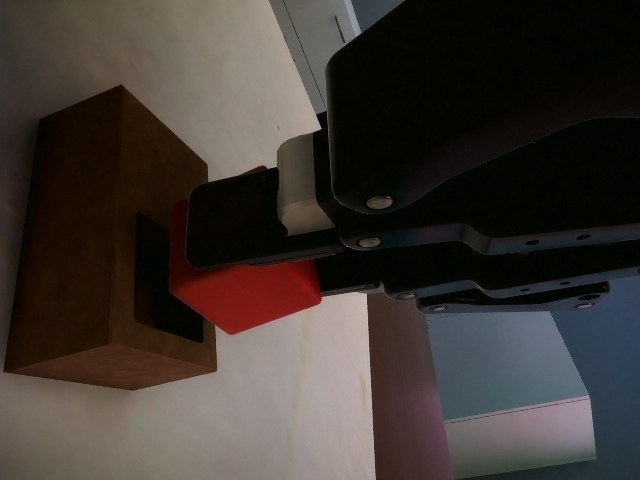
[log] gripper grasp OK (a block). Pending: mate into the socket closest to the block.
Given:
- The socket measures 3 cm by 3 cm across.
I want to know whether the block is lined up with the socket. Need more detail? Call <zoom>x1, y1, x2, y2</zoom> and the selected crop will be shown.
<zoom>90, 140, 320, 370</zoom>
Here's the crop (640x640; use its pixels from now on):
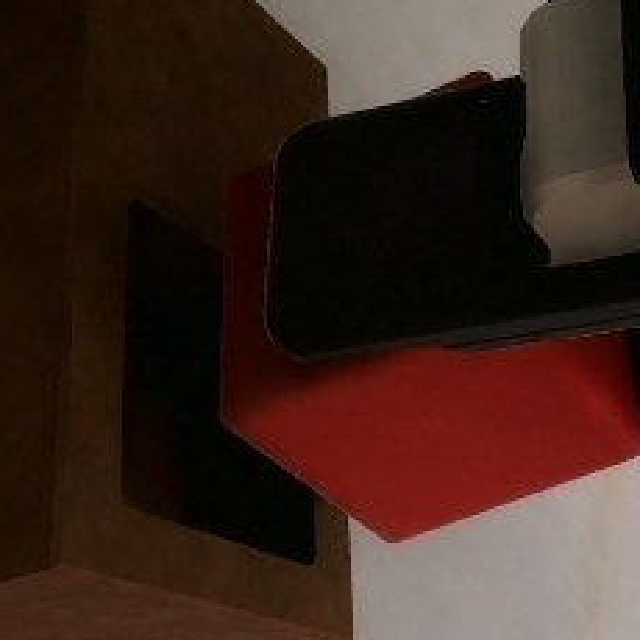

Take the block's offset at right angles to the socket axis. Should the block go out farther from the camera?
No

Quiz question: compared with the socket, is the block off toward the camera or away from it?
Away from it

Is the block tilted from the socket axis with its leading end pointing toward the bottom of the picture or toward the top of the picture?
down

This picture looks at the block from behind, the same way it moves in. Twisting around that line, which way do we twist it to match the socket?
Counterclockwise.

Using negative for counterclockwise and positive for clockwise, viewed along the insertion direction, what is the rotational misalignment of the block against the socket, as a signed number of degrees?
+10.9°

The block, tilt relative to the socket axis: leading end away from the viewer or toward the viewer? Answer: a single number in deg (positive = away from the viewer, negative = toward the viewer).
-2.8
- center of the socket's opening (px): (227, 391)
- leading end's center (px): (305, 366)
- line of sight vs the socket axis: 57.7 degrees
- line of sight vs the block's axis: 63.9 degrees
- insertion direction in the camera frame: [-0.93, 0.27, 0.25]
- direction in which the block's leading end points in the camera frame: [-0.91, 0.35, 0.20]
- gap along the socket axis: 6.9 mm
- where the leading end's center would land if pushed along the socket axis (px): (246, 383)
